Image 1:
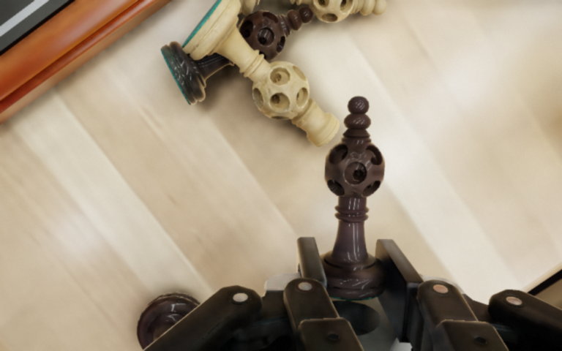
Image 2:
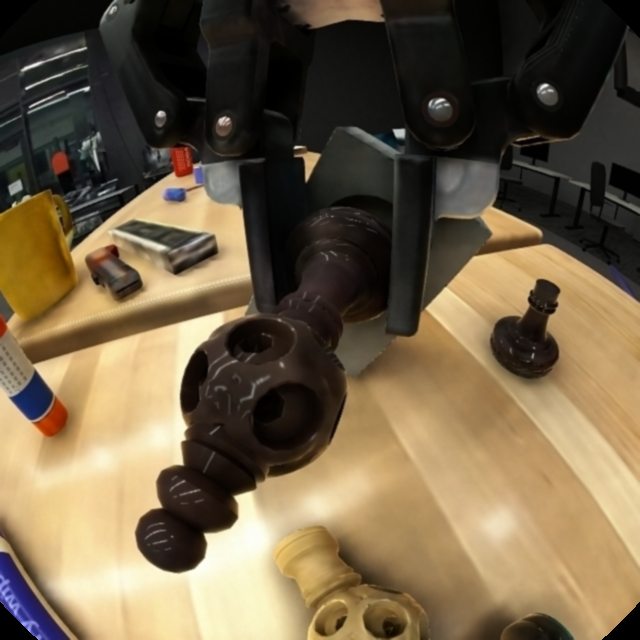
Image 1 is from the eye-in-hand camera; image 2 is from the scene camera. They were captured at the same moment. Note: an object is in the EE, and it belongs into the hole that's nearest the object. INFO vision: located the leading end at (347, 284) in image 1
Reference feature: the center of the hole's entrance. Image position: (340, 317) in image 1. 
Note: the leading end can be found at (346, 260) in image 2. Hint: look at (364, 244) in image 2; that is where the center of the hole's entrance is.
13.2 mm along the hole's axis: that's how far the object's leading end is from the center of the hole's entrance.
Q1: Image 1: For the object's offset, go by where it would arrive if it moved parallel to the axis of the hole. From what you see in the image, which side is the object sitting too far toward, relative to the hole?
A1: The right
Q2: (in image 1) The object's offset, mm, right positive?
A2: 3 mm
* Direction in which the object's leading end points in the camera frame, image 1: [-0.01, 0.99, 0.17]
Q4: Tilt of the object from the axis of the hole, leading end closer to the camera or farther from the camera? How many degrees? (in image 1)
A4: Farther, 1°
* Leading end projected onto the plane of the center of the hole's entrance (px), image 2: (354, 241)
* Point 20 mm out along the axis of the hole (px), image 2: (353, 277)
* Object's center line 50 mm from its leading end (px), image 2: (245, 432)
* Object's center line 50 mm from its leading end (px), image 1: (353, 150)
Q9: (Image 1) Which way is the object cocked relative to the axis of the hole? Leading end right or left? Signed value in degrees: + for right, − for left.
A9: -3
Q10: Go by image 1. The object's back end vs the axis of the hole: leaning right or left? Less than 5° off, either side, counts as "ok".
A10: ok
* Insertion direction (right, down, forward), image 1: [0.04, 0.99, 0.13]
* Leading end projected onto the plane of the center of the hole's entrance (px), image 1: (348, 317)
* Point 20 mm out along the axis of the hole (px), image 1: (339, 266)
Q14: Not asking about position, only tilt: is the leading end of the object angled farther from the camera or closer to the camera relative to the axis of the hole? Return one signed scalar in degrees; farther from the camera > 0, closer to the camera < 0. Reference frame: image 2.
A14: 1
